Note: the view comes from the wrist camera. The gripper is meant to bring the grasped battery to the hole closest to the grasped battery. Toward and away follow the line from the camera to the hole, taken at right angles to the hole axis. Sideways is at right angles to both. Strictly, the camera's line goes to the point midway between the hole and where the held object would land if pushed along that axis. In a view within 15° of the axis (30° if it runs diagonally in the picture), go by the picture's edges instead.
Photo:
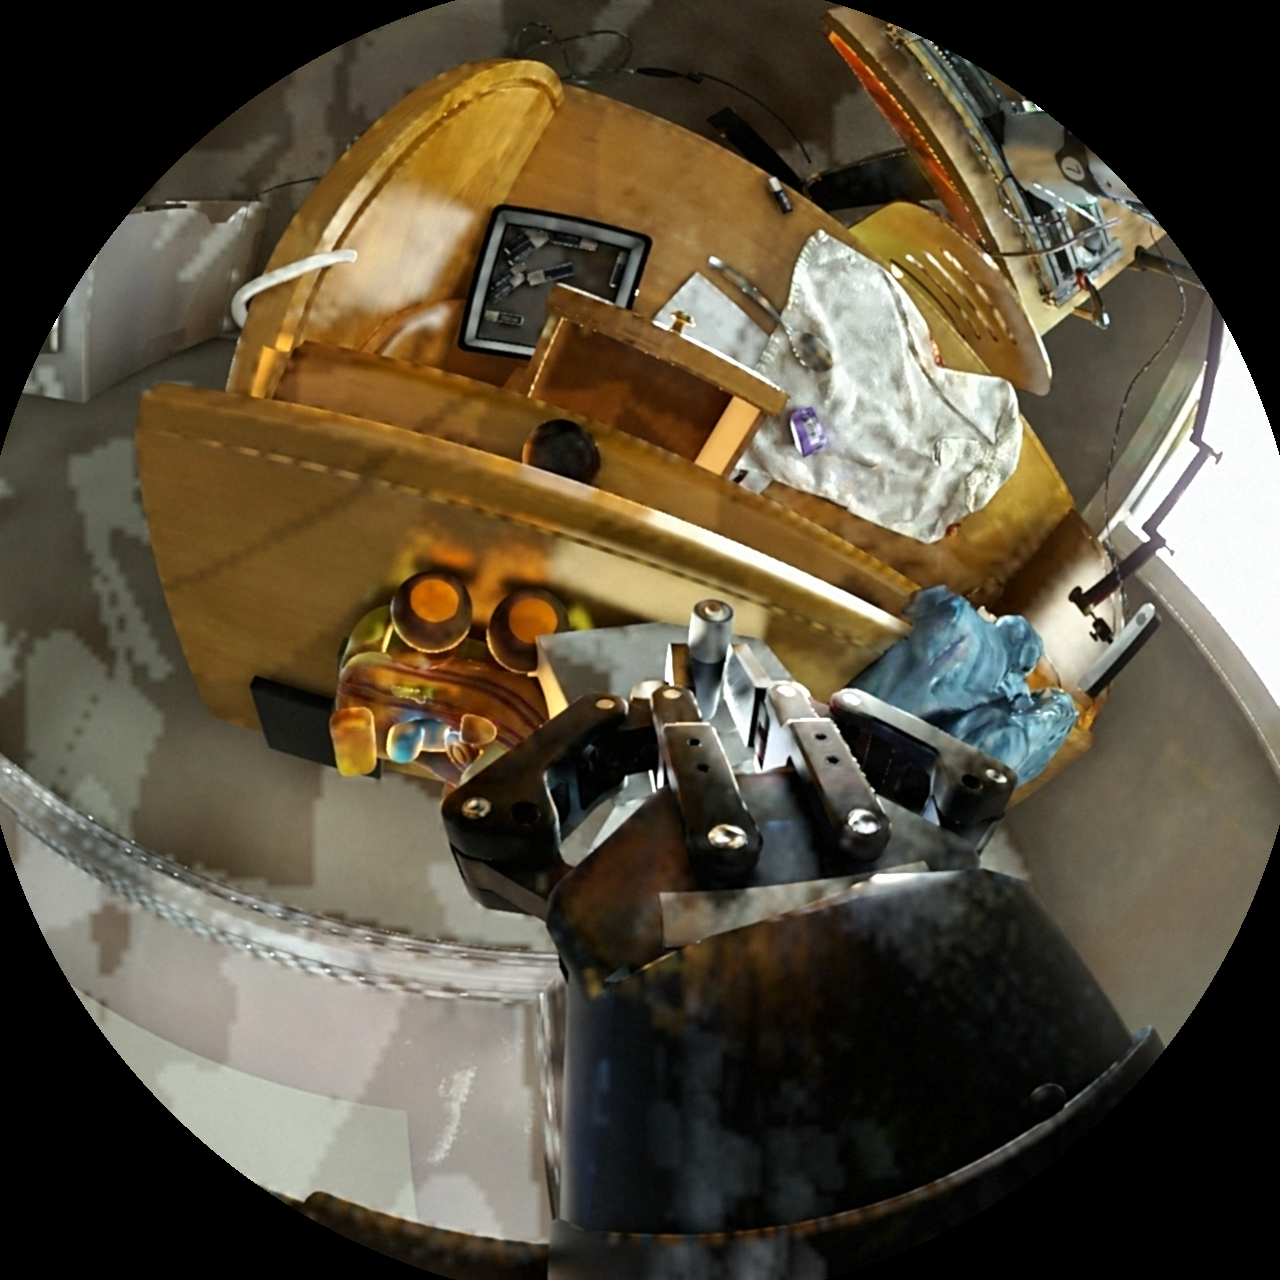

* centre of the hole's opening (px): [719, 713]
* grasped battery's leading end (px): [697, 708]
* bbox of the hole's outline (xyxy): [698, 695, 740, 732]
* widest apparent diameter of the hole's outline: 47 px
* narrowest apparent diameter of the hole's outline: 32 px
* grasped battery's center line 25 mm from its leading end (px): [705, 664]
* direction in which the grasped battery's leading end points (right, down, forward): [-0.02, 0.76, 0.65]
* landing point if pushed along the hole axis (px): [693, 714]
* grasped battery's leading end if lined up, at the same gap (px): [724, 707]

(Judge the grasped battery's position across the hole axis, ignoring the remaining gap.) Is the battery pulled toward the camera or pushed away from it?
pulled

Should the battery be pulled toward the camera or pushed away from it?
pushed

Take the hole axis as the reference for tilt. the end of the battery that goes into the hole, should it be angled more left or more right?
left

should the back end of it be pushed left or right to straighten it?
right

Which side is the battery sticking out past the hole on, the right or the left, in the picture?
left

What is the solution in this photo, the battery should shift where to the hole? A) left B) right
B
